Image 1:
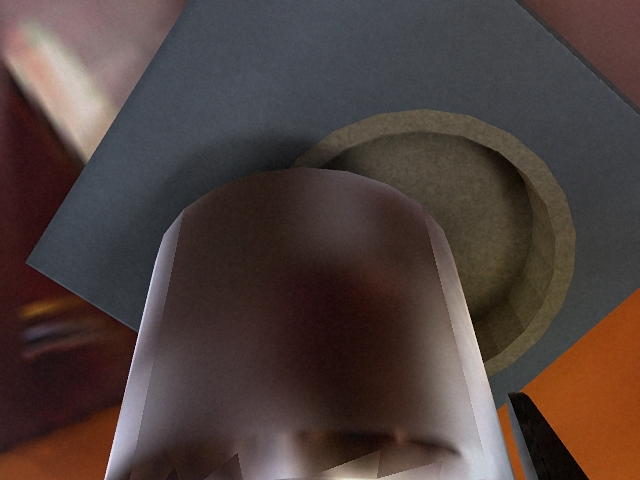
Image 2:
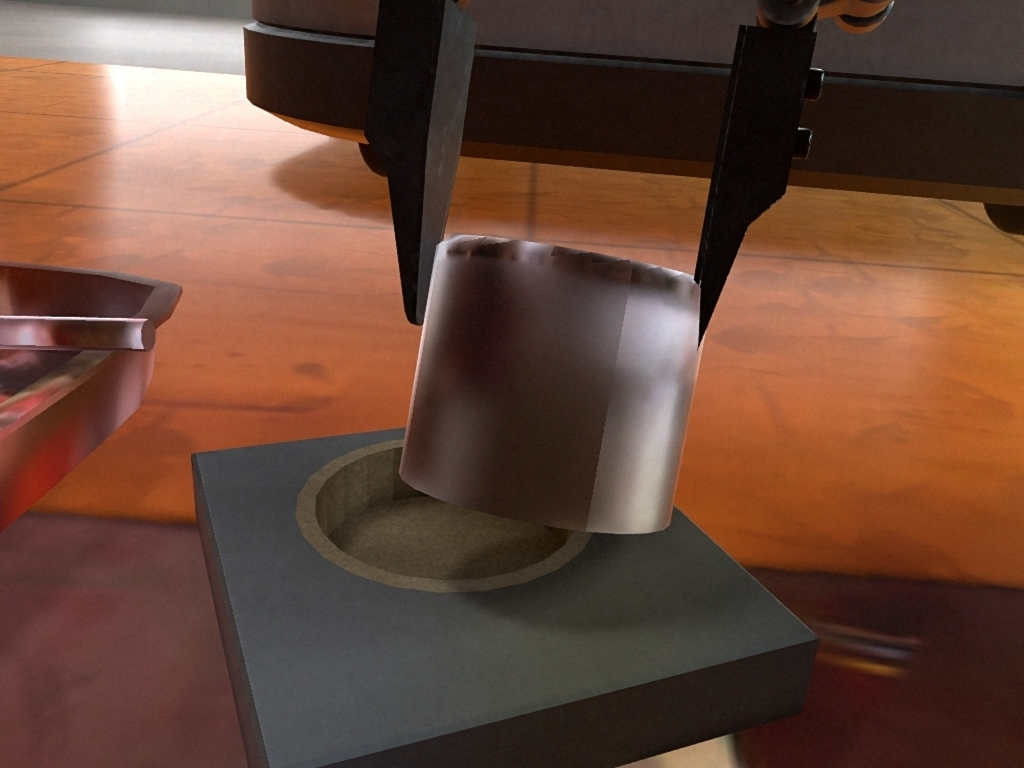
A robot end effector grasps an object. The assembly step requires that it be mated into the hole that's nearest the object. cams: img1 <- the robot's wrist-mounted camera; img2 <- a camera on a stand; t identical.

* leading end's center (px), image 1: [305, 285]
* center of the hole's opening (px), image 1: [412, 268]
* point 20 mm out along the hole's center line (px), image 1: [426, 323]
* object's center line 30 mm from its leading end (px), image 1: [308, 442]
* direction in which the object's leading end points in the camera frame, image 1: [-0.03, -0.69, 0.72]
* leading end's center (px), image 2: [533, 494]
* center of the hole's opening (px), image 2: [447, 503]
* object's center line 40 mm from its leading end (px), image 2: [570, 291]
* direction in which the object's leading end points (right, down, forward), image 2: [-0.18, 0.98, 0.07]
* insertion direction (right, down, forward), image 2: [-0.06, 0.92, 0.39]
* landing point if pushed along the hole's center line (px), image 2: [530, 535]
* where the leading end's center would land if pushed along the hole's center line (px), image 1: [308, 263]
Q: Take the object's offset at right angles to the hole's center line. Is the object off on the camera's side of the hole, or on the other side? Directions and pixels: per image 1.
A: the camera's side
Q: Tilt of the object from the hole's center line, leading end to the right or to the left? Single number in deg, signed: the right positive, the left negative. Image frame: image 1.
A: -2
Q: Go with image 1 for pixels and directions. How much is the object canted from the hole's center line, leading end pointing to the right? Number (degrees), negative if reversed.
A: -2
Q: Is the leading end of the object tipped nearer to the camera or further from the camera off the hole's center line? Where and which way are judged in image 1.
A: nearer
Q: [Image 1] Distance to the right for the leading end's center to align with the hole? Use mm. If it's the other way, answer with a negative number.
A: +20
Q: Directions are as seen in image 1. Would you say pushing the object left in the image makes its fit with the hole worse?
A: Yes
